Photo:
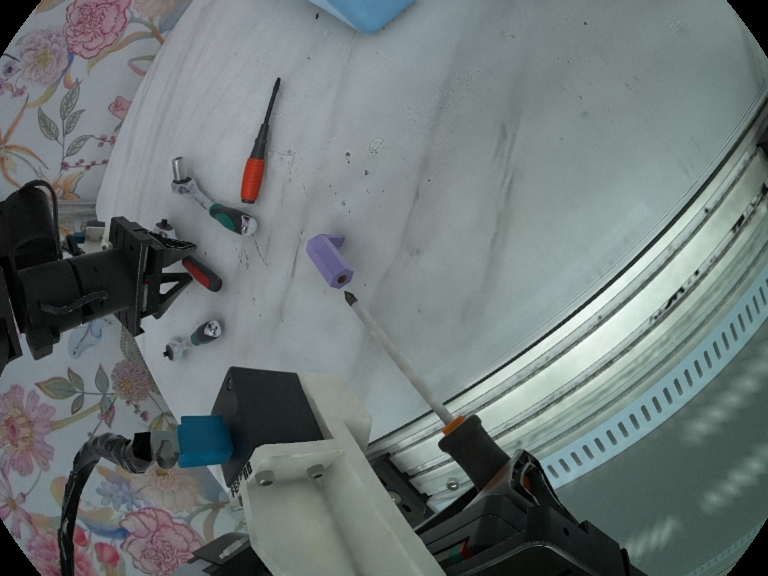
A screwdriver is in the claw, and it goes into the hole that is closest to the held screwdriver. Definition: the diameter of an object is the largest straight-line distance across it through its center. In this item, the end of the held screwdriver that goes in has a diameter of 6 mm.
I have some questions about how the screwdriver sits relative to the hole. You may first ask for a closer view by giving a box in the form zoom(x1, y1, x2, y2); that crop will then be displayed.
zoom(300, 230, 400, 330)
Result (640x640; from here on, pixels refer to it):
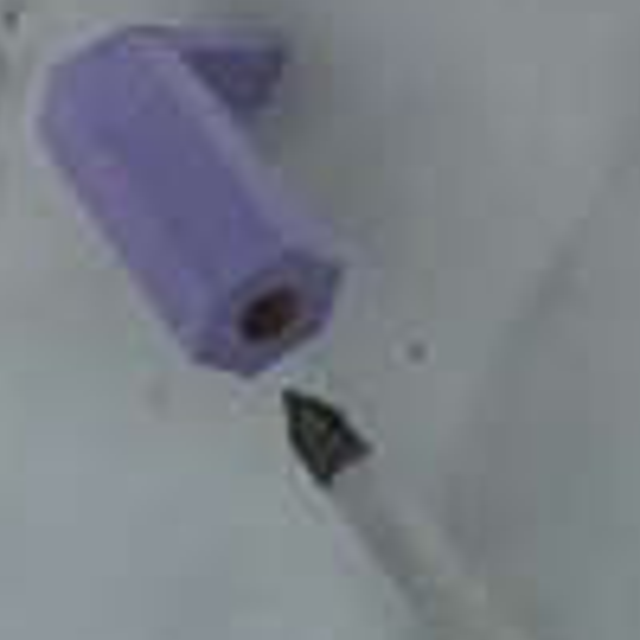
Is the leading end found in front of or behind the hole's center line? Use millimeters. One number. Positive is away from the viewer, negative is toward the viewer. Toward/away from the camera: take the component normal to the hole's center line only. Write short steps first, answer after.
Leading end at (287,392), hole at (269,315)
Gap along the axis ≈ 6.5 mm
Pushed straight in, it lands at (255,348)
Its miss has a component of 18.5 px away from the viewer
Scale that way ≈ 5.67 px/mm
Offset = 18.5 / 5.67 = 3.3 mm
So: 3.3
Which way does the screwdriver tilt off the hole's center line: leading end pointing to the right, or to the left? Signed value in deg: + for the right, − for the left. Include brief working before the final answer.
Leading end at (287,392)
20 mm back along its center line: (400,538)
If it were straight, that would be at (394,540)
The difference has a component of 6.1 px to the right
At about 10.74 px/mm, that's 6.1 / 10.74 = 0.6 mm
Its back end leans asin(0.6 / 20) = 2° that way, so its leading end points to the left
So: -2
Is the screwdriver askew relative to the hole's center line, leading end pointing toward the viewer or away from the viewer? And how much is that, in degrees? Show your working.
If it were straight, the screwdriver would be seen about 58° from end-on
It's seen about 59° from end-on
Its back end leans 59 - 58 = 1° away from the viewer, so its leading end points toward the viewer
So: Toward, 1°
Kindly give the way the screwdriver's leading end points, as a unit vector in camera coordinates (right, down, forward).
[-0.59, -0.67, 0.45]
